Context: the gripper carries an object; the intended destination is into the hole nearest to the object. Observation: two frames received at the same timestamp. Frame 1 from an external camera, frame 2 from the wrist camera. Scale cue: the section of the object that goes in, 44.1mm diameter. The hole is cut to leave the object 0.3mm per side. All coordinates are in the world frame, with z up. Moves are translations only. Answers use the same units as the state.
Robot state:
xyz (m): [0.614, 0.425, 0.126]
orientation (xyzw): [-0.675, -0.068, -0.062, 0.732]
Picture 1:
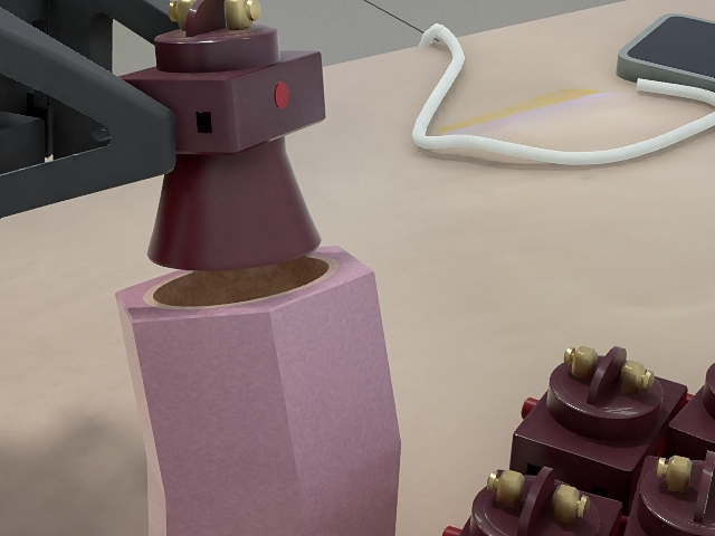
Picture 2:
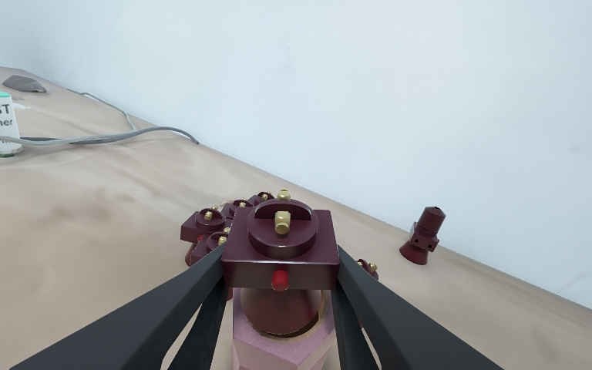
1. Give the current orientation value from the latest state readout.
[-0.675, -0.068, -0.062, 0.732]
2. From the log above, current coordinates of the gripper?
[0.614, 0.425, 0.126]
